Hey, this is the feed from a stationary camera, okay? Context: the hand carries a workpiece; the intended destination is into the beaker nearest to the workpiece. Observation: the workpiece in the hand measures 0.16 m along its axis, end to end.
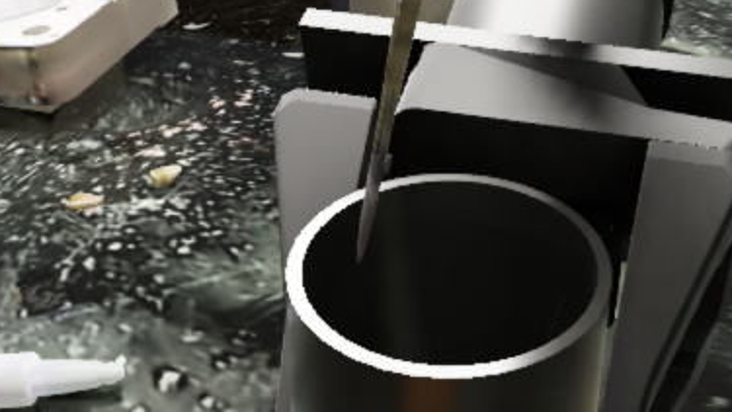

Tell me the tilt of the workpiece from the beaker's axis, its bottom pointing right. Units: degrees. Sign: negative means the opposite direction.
-10

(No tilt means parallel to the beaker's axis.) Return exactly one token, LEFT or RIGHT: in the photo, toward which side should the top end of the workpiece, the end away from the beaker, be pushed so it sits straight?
LEFT

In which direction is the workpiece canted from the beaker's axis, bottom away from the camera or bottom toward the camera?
Toward

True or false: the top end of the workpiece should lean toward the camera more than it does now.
True

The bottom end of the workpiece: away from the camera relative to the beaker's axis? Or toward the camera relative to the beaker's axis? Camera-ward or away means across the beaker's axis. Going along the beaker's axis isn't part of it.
Toward

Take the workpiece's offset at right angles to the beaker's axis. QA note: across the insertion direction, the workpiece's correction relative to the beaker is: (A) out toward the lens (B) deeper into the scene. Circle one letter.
B

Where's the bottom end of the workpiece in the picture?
(357, 264)

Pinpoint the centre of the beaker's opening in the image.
(452, 261)

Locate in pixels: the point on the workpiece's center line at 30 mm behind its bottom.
(396, 56)

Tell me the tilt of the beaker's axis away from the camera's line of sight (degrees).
52 degrees

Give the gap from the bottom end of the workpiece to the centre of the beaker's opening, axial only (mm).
0.5 mm

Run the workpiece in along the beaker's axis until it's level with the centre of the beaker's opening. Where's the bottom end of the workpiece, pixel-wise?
(357, 266)
